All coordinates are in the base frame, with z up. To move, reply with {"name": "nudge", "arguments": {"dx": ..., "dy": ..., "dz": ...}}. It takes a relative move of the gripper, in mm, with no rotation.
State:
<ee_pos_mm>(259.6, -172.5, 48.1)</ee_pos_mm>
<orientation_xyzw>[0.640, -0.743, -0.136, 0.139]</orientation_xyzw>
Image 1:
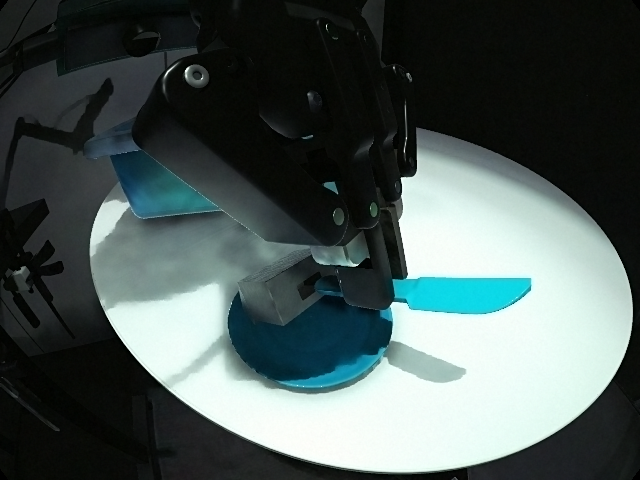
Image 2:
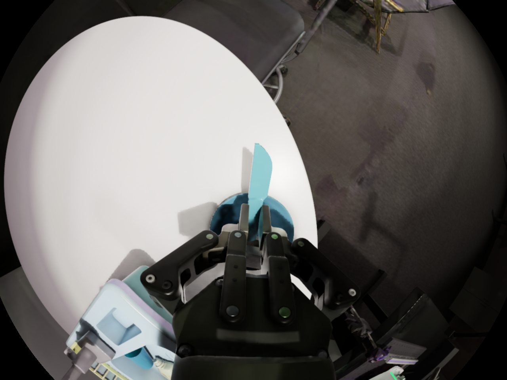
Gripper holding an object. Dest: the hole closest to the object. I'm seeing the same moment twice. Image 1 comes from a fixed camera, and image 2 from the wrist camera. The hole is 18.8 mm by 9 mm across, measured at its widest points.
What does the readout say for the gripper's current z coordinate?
48.1 mm
